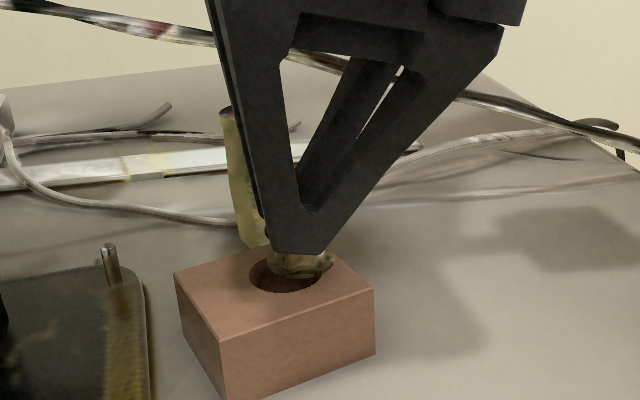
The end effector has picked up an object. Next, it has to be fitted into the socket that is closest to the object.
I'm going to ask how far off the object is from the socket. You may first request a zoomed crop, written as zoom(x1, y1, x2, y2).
zoom(210, 190, 370, 350)
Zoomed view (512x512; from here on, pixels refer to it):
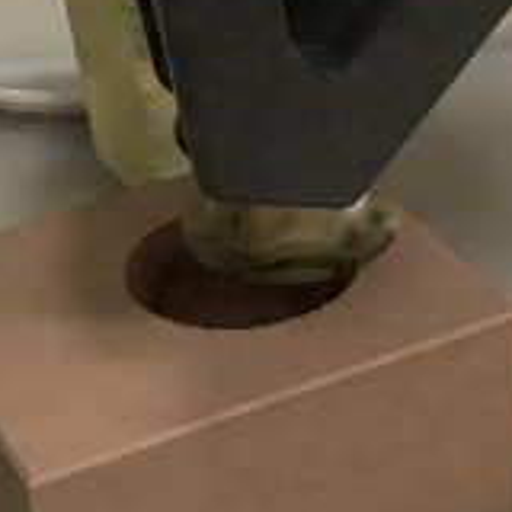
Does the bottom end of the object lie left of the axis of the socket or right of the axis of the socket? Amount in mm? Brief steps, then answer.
Bottom at [290, 225], socket at [242, 262]
Gap along the axis ≈ 2.7 mm
Pushed straight in, it lands at [292, 250]
Its miss has a component of 50.7 px right
Scale that way ≈ 10.59 px/mm
Offset = 50.7 / 10.59 = 4.8 mm
Final answer: 4.8 mm right
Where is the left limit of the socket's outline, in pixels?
[123, 273]
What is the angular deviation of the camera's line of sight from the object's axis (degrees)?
59
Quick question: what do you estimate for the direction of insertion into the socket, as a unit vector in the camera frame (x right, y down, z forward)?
[0.06, 0.90, 0.44]
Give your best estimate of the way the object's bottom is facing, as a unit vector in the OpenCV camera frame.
[0.04, 0.90, 0.44]
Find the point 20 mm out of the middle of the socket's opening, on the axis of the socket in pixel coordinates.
[225, 73]
